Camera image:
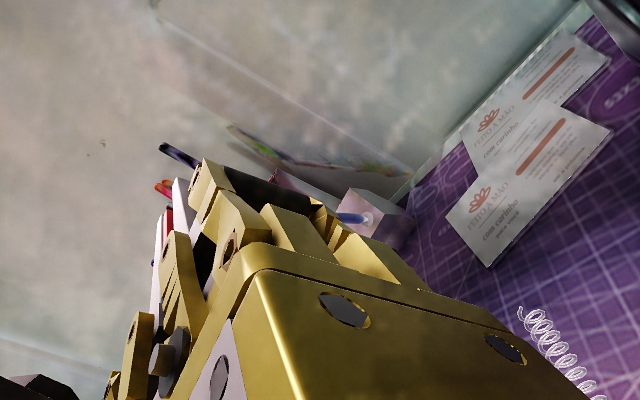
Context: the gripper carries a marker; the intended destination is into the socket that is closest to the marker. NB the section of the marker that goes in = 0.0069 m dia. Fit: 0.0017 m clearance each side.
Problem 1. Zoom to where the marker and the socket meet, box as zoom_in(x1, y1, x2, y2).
zoom_in(310, 170, 410, 270)
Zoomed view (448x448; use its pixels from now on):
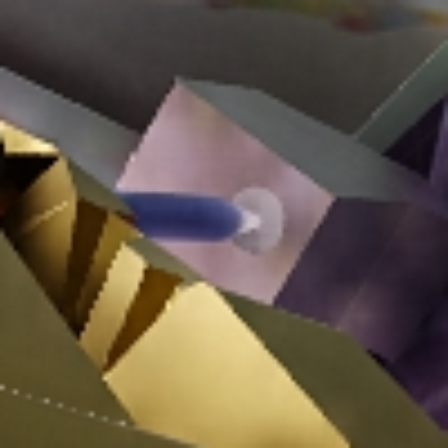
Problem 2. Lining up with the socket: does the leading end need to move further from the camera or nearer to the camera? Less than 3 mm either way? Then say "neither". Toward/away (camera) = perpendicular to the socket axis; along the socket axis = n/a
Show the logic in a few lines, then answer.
Leading end at (257, 221), socket at (254, 220)
Gap along the axis ≈ 2.1 mm
Pushed straight in, it lands at (263, 221)
Its miss has a component of 8.9 px nearer to the camera
Scale that way ≈ 5.62 px/mm
Offset = 8.9 / 5.62 = 1.6 mm
=> neither
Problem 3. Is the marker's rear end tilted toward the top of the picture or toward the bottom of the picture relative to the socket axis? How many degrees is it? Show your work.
Leading end at (257, 221)
30 mm back along its center line: (164, 217)
If it were straight, that would be at (150, 217)
The difference has a component of 0.6 px toward the top of the picture
At about 7.08 px/mm, that's 0.6 / 7.08 = 0.1 mm
Its rear end leans asin(0.1 / 30) = 0° that way
=> 0 degrees
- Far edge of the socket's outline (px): (225, 219)
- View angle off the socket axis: 30 degrees
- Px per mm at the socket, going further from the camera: 5.6
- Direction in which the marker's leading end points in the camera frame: [0.53, 0.06, 0.85]
